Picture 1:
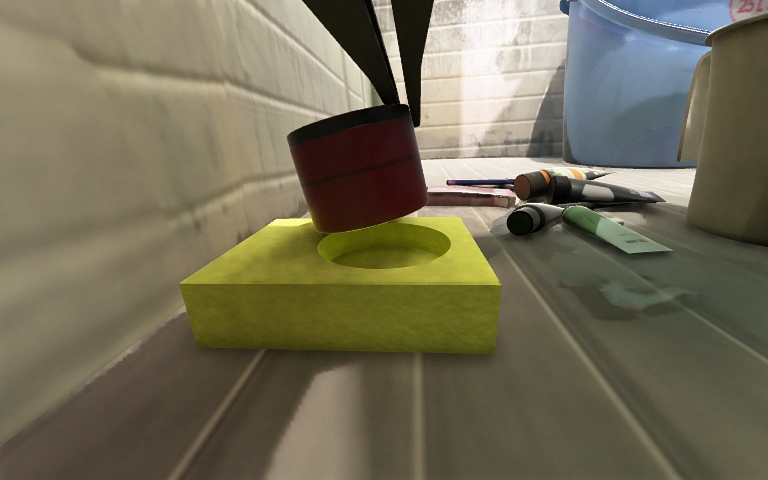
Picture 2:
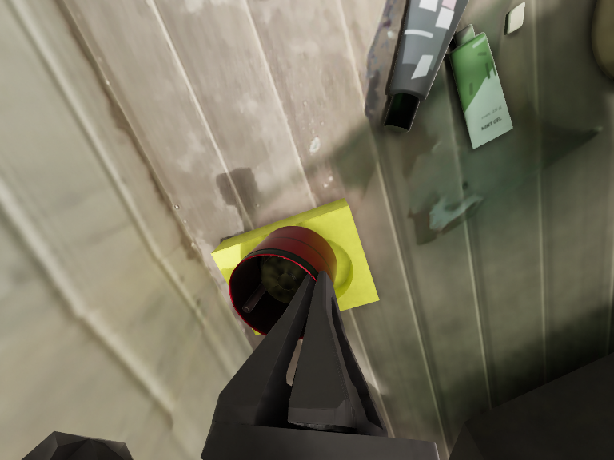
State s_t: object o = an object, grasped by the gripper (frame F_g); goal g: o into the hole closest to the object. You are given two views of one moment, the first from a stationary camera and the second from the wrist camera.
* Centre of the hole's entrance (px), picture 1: [384, 241]
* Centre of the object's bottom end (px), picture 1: [372, 214]
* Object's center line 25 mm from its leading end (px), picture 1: [360, 171]
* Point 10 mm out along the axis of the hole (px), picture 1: [383, 222]
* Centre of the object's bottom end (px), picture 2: [297, 262]
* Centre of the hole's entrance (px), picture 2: [314, 273]
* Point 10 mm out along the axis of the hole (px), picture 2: [314, 279]
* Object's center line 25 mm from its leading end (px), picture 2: [288, 278]
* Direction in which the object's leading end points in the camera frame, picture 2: [0.25, -0.34, 0.91]
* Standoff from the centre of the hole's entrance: 9 mm
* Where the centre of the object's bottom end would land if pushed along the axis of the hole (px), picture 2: [298, 257]
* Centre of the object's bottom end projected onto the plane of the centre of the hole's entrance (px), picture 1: [373, 230]

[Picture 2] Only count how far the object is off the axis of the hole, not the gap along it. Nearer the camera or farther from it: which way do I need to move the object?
Farther from it.

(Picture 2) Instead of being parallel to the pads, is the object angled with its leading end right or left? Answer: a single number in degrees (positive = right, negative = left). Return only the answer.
0

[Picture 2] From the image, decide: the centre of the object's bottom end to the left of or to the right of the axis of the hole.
Left

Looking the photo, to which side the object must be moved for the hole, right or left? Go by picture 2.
Right

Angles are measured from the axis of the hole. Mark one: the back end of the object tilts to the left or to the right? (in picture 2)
left

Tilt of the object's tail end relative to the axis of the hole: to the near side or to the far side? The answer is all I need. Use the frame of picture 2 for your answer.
Far side

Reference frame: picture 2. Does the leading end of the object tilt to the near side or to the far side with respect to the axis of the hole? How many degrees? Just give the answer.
2 degrees to the near side

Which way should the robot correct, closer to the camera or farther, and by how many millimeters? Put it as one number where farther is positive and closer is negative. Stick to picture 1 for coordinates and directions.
-19 mm

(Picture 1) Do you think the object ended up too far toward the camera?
No

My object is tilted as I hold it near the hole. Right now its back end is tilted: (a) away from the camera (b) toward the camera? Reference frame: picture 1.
a

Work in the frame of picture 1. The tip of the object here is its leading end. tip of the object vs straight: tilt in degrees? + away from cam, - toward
-4°
